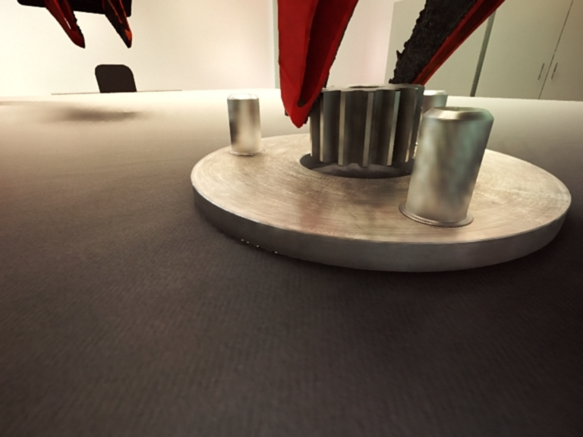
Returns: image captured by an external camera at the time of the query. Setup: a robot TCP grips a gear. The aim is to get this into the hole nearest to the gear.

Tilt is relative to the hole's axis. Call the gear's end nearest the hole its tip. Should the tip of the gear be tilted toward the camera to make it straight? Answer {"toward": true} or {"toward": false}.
{"toward": true}

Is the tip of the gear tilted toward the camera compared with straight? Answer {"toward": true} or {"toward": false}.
{"toward": false}

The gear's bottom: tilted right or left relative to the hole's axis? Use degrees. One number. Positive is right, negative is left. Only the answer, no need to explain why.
1
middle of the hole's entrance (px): [358, 160]
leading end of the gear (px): [360, 152]
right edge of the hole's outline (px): [421, 163]
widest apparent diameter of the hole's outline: 122 px
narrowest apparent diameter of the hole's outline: 31 px
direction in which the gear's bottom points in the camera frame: [0.04, 0.89, 0.46]
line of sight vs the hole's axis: 76 deg
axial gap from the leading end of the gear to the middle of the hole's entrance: 3 mm
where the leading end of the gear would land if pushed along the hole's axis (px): [359, 160]
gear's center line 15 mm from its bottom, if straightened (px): [363, 115]
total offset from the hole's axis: 0 mm
